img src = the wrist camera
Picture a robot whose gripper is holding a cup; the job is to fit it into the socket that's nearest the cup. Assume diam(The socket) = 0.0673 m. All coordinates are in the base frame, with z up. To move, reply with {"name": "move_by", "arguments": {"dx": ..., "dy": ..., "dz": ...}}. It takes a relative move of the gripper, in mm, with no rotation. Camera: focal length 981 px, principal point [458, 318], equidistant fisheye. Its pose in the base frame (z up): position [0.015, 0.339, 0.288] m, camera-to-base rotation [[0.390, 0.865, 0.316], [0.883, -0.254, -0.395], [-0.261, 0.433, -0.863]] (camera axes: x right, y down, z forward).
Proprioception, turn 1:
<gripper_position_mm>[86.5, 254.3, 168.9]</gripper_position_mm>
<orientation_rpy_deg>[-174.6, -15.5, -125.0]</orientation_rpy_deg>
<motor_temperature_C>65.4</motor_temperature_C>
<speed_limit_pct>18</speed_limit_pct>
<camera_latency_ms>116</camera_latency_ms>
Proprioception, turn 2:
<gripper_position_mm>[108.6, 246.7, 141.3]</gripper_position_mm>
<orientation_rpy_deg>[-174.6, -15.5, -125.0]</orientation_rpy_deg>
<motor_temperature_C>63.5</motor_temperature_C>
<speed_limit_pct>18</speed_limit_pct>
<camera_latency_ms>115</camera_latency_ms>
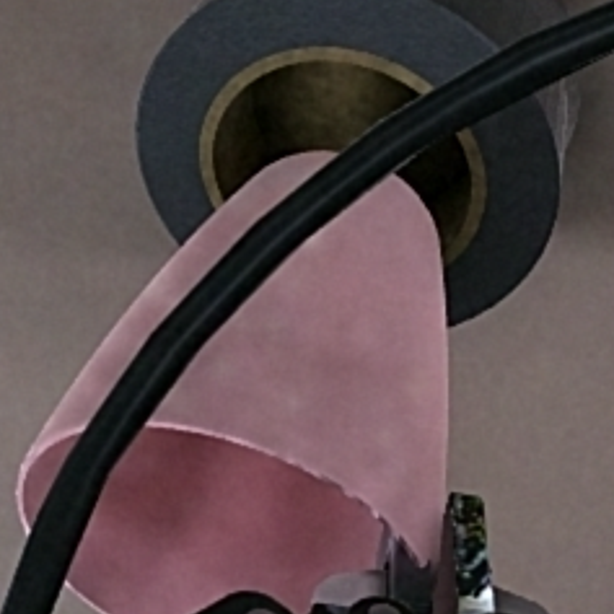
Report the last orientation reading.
[-174.6, -15.5, -125.0]
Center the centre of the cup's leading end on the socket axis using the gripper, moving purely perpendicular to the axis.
{"name": "move_by", "arguments": {"dx": -12.6, "dy": 7.2, "dz": 3.9}}
